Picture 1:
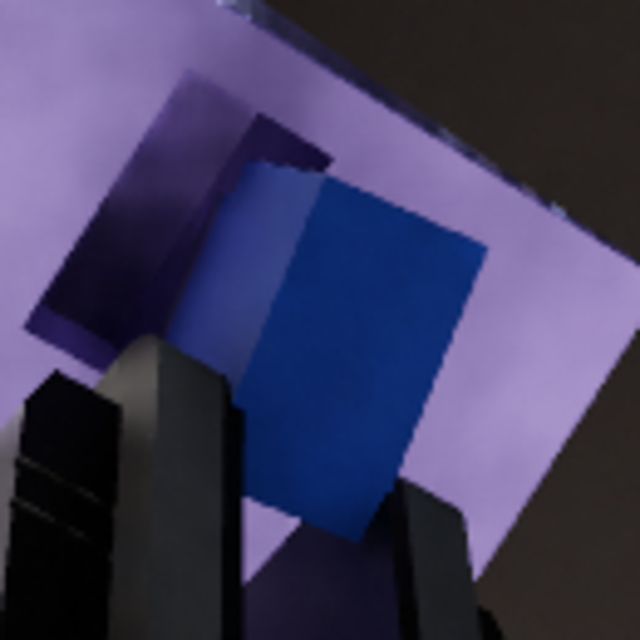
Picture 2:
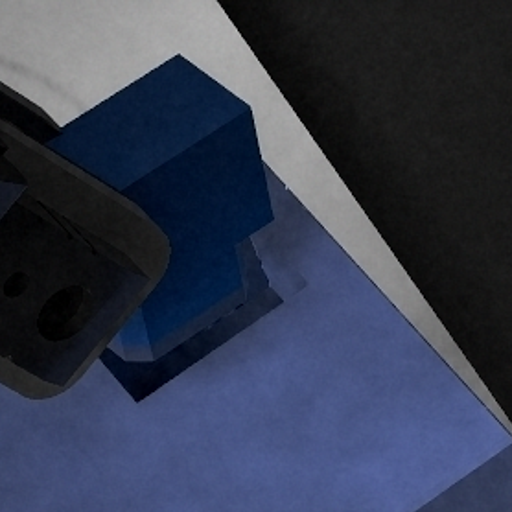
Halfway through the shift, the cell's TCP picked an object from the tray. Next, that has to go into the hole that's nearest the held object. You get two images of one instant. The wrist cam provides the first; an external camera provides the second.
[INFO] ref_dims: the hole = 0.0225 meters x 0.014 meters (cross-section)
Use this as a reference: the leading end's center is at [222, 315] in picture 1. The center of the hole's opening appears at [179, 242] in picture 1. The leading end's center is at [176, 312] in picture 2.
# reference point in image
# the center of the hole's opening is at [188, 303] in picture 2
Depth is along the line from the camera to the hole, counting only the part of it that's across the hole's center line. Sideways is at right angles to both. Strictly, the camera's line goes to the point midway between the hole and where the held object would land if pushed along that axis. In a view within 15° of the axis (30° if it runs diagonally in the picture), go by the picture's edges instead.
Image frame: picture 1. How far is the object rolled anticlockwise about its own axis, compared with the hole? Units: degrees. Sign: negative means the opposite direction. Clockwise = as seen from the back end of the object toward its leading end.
7
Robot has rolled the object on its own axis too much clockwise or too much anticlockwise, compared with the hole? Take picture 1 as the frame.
anticlockwise
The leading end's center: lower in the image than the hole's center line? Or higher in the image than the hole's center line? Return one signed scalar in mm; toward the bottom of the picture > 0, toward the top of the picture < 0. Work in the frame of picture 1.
4.2
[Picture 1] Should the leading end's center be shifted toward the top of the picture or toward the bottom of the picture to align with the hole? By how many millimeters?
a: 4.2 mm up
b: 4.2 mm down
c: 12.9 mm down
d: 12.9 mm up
a
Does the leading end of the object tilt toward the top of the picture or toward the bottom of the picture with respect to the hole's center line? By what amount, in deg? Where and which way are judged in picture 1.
Down, 12°
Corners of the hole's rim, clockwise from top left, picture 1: [187, 67], [334, 157], [172, 412], [20, 328]
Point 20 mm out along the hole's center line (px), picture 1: [273, 331]
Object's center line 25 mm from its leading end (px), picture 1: [342, 359]
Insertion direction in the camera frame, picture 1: [-0.34, -0.23, 0.91]
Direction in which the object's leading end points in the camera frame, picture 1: [-0.32, -0.01, 0.95]
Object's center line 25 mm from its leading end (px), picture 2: [136, 136]
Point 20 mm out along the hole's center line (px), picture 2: [143, 195]
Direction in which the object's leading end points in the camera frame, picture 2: [0.12, 0.70, 0.70]
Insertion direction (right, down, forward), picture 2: [0.19, 0.54, 0.82]
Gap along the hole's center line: 4.9 mm
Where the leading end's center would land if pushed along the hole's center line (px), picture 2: [187, 338]
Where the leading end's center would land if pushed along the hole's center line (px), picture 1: [200, 294]
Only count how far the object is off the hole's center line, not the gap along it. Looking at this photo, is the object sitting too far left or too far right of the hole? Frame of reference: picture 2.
It's sitting too far left.
